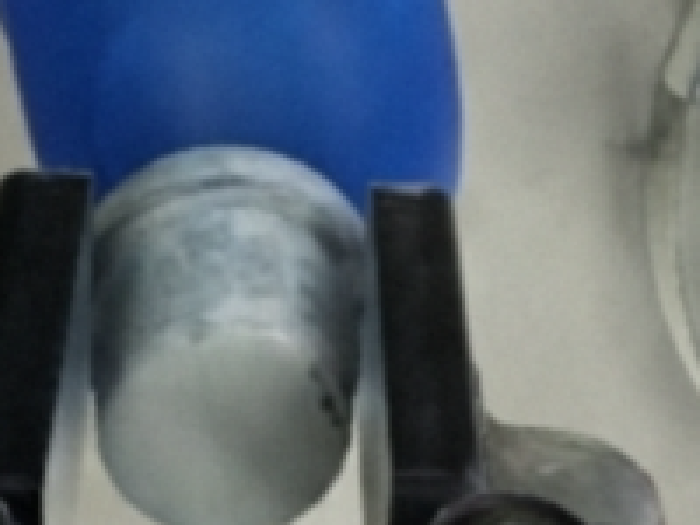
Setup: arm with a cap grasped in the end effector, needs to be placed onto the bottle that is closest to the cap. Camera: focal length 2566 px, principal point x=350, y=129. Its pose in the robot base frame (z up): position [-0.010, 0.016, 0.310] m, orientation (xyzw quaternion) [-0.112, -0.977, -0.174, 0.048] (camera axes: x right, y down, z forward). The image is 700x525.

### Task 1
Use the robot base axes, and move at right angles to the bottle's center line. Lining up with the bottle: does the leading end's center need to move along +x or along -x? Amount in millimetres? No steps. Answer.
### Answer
-x, 5.5 mm

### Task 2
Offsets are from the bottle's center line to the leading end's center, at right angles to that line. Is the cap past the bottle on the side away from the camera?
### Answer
Yes

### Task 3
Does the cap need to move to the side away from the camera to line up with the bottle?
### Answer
No
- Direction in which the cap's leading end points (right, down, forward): [-0.04, -0.42, 0.91]
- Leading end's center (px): x=225, y=281

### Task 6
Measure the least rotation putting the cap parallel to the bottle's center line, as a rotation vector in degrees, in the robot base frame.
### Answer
[4, -6, 0]

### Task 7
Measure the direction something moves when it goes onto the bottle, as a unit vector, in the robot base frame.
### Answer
[0.00, 0.00, -1.00]
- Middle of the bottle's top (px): x=268, y=179

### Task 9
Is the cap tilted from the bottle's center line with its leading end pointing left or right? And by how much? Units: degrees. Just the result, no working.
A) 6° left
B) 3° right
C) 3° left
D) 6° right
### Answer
D
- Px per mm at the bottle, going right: 11.9

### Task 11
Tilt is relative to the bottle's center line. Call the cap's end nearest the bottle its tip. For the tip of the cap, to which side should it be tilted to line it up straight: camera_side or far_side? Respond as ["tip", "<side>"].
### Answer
["tip", "far_side"]

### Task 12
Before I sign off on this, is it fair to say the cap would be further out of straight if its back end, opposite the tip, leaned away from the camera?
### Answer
Yes
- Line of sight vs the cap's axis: 28°

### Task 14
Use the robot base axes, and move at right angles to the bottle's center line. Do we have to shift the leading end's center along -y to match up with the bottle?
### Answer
Yes
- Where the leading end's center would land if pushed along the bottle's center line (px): x=220, y=258
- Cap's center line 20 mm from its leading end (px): x=224, y=406
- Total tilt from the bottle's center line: 8°
